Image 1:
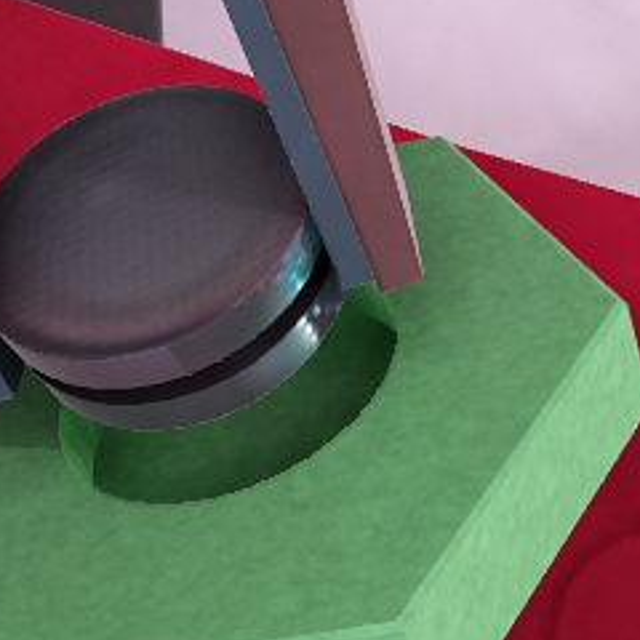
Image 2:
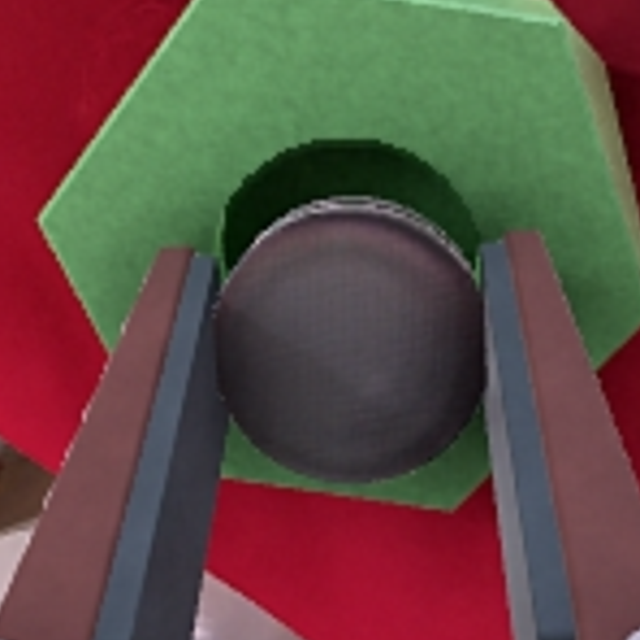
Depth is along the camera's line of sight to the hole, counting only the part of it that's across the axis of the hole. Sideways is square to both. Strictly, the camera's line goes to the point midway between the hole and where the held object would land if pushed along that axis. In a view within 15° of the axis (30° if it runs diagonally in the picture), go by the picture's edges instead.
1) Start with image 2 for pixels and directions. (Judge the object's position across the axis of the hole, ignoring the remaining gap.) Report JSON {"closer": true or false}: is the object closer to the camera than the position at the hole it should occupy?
{"closer": false}
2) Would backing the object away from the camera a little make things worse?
Yes
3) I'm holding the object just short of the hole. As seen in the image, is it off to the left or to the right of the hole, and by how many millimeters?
To the right, 1.7 mm
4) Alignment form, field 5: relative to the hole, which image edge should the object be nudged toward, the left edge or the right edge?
Left edge
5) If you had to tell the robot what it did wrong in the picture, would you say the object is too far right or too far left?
I'd say it's too far right.
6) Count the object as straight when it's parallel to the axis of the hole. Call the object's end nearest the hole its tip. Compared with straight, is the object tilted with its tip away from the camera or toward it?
It's tilted with its tip away from the camera.
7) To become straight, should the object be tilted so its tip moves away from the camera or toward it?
It should be tilted so its tip moves toward the camera.
